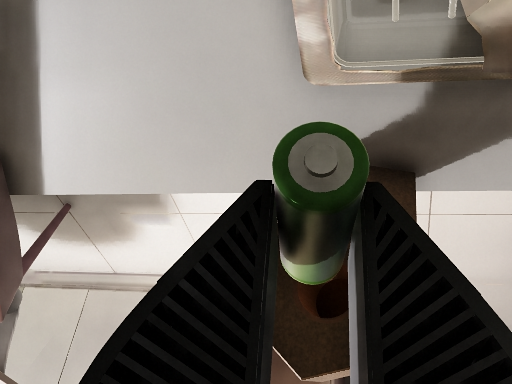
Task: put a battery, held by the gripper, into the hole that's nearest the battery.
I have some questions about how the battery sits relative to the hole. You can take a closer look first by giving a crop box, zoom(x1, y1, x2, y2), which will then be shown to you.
zoom(150, 150, 380, 380)
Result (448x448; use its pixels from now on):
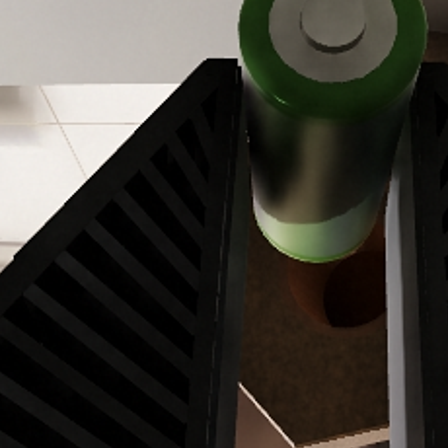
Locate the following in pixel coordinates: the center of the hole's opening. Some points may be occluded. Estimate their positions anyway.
x=344, y=269
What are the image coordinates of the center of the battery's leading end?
x=315, y=203
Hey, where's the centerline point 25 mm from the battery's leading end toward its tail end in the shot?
x=322, y=130
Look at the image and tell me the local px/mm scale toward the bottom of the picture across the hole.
7.6
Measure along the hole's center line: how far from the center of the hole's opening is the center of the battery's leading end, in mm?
Can't tell exactly from nearly end-on: probably 20 to 37 mm. A look from the side would help.
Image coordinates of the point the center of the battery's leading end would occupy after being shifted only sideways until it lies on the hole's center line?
x=312, y=235
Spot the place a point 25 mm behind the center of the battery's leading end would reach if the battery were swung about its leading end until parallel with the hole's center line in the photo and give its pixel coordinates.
x=270, y=147
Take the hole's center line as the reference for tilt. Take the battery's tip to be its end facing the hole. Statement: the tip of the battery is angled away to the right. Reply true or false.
false
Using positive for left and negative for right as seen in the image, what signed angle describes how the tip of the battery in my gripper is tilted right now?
11°
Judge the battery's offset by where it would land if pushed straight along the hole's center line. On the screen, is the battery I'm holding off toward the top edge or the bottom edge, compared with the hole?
top
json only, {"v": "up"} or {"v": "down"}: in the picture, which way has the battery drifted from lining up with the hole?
{"v": "up"}
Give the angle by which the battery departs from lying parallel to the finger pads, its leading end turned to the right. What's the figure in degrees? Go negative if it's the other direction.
0
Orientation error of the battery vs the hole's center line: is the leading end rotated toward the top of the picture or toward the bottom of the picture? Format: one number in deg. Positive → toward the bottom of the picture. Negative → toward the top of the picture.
3
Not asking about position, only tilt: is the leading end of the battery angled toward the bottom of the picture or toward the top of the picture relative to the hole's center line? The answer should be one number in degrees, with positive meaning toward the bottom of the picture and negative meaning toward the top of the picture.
3
